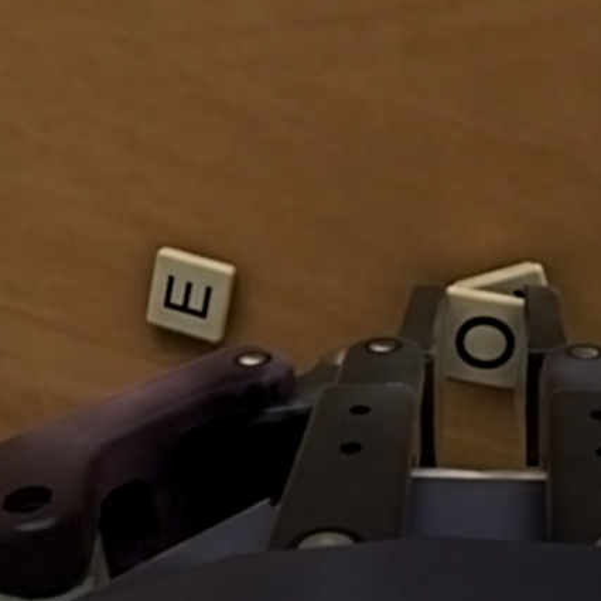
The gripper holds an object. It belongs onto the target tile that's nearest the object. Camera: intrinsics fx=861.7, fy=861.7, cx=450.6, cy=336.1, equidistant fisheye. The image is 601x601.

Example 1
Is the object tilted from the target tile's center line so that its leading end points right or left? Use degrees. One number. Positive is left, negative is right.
0
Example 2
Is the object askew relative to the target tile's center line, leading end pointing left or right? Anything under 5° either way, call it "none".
none
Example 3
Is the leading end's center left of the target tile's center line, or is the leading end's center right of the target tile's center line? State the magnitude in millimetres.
5 mm left
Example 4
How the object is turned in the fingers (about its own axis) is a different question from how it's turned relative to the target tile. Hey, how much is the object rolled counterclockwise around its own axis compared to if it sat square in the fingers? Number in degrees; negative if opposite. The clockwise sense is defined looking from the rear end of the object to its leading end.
-9
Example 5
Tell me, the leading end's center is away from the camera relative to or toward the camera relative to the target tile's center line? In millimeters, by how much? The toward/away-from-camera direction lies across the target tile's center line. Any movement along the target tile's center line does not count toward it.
0 mm
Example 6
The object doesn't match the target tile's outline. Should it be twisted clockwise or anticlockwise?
anticlockwise
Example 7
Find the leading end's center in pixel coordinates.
(485, 336)
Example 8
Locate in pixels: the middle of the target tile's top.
(510, 318)
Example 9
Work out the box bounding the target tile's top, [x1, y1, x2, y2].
[455, 265, 564, 368]
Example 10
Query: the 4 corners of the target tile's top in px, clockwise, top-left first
(455, 289), (541, 265), (564, 346), (480, 368)
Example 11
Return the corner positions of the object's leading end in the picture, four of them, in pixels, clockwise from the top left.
(446, 283), (540, 300), (522, 388), (431, 372)
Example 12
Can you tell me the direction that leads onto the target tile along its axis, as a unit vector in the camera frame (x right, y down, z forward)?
[0.05, -0.34, 0.94]
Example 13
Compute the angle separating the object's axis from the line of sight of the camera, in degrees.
16
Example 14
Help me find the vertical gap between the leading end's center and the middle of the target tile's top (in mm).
13
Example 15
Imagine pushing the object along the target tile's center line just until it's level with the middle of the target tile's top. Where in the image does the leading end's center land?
(485, 316)
